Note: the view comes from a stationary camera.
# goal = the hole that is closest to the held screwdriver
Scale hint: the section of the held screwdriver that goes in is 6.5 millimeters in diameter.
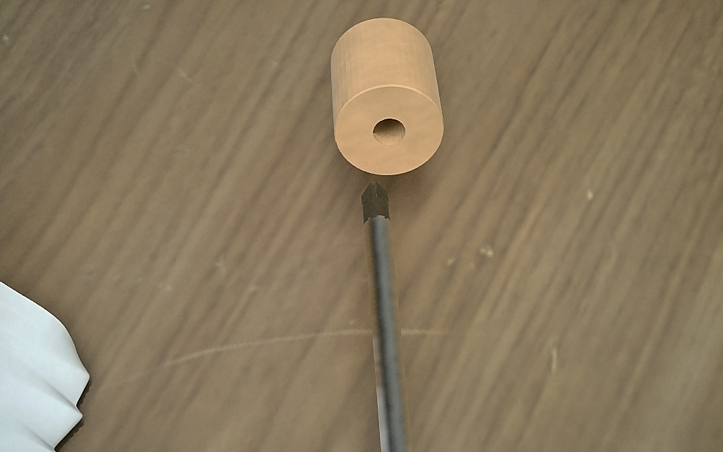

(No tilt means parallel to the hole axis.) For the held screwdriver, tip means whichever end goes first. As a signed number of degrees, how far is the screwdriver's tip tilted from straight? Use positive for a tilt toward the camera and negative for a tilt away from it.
+10.1°

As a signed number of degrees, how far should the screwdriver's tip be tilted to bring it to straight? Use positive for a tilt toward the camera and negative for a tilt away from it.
-10.1°

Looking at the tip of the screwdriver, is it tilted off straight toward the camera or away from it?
Toward

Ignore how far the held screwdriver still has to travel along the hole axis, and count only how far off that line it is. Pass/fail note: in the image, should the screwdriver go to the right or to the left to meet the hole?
To the right

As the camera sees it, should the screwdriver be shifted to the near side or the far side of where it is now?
the near side

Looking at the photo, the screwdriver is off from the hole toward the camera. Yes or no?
No

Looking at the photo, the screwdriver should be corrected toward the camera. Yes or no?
Yes
